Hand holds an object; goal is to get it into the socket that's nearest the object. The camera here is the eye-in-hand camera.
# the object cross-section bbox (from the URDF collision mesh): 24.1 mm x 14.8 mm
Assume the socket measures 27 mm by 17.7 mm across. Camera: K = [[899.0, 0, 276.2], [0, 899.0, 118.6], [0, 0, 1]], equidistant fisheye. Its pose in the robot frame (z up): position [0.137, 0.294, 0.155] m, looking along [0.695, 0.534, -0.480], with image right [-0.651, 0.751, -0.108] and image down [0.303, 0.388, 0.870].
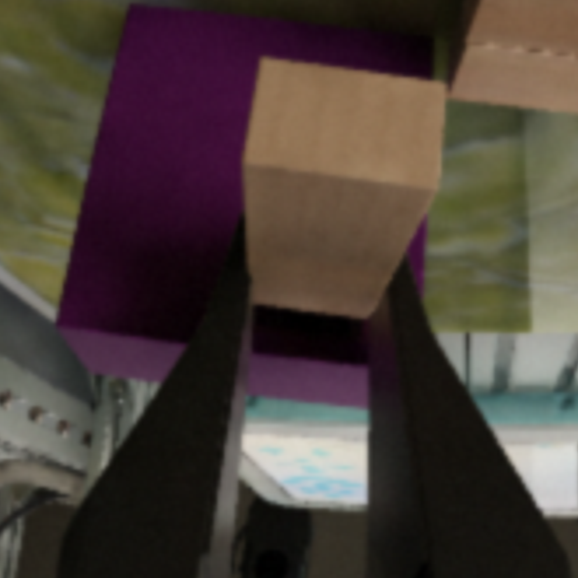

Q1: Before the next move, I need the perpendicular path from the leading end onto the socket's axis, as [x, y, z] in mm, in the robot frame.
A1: [1.4, -1.7, 0.5]
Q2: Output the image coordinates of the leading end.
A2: [313, 276]
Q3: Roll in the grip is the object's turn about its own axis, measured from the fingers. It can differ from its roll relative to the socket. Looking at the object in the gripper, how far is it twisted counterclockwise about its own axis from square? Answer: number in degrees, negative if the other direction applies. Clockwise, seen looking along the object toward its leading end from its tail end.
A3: -6
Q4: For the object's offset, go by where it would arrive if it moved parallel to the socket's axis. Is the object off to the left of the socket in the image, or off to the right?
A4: It's off to the right.
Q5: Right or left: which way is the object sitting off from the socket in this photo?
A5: right
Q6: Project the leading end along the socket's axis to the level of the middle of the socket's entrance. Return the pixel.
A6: [311, 288]
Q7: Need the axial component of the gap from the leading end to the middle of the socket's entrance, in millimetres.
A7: 8 mm
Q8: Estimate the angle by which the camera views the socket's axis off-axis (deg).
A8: 18°
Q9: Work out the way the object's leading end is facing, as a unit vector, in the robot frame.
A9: [0.77, 0.63, -0.07]
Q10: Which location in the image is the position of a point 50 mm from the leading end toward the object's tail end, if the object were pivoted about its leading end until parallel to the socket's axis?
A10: [335, 168]
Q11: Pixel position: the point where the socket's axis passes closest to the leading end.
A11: [302, 277]
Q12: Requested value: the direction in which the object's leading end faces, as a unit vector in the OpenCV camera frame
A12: [-0.02, 0.42, 0.91]
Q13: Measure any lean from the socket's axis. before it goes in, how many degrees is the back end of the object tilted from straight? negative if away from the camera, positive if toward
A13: +4°
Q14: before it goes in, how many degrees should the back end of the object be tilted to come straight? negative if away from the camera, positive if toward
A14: -4°
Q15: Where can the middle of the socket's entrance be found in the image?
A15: [300, 289]
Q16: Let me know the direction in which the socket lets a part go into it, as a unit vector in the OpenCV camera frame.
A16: [-0.03, 0.48, 0.88]
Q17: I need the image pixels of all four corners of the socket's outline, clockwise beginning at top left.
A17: [241, 242], [368, 257], [361, 337], [230, 321]
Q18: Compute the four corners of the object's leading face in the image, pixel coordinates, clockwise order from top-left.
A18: [259, 233], [377, 249], [368, 319], [248, 302]
